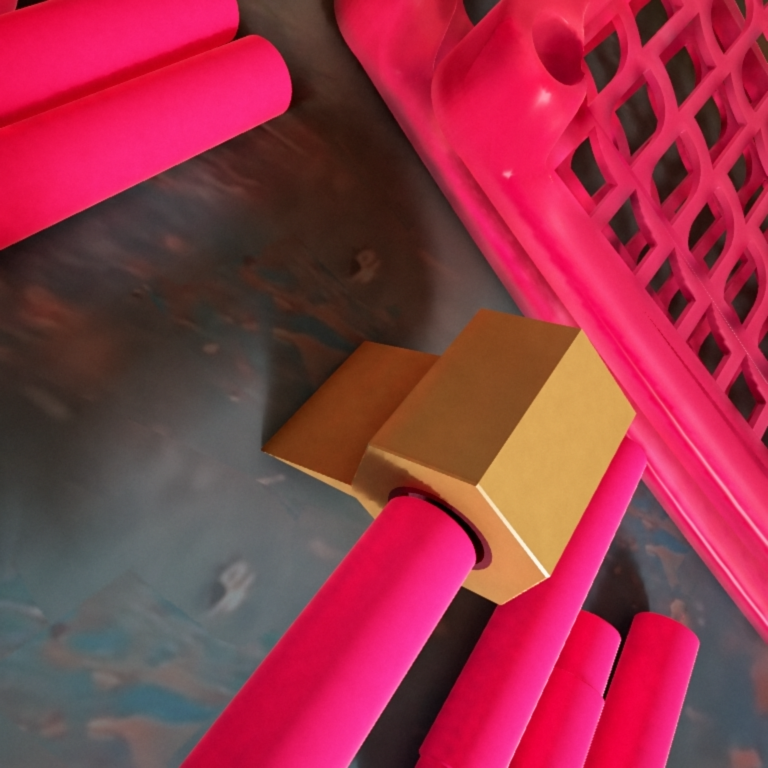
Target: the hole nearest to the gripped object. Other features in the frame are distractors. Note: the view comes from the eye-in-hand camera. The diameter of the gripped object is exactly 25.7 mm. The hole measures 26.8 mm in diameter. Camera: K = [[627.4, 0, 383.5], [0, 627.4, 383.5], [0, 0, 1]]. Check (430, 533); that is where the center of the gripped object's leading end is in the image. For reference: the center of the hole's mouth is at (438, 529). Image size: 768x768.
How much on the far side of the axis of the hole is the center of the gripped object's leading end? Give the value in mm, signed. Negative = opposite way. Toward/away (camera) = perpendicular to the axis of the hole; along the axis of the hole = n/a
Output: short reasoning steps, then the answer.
Leading end at (430, 533), hole at (438, 529)
Gap along the axis ≈ 4.5 mm
Pushed straight in, it lands at (439, 519)
Its miss has a component of 8.6 px nearer to the camera
Scale that way ≈ 1.66 px/mm
Offset = 8.6 / 1.66 = 5.2 mm
=> -5.2
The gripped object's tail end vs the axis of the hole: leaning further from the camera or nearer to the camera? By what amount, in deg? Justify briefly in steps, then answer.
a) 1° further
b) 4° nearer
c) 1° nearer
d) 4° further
If it were straight, the gripped object would be seen about 66° from end-on
It's seen about 62° from end-on
Its tail end leans 66 - 62 = 4° nearer to the camera, so its leading end points further from the camera
=> b
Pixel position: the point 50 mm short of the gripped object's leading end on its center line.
(302, 714)
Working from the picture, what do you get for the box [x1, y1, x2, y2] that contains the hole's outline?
[395, 493, 484, 564]
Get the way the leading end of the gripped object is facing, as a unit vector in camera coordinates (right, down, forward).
[0.56, -0.59, 0.58]
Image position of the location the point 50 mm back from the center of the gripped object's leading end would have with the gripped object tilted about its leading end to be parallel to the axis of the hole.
(303, 718)
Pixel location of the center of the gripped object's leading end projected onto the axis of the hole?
(429, 542)
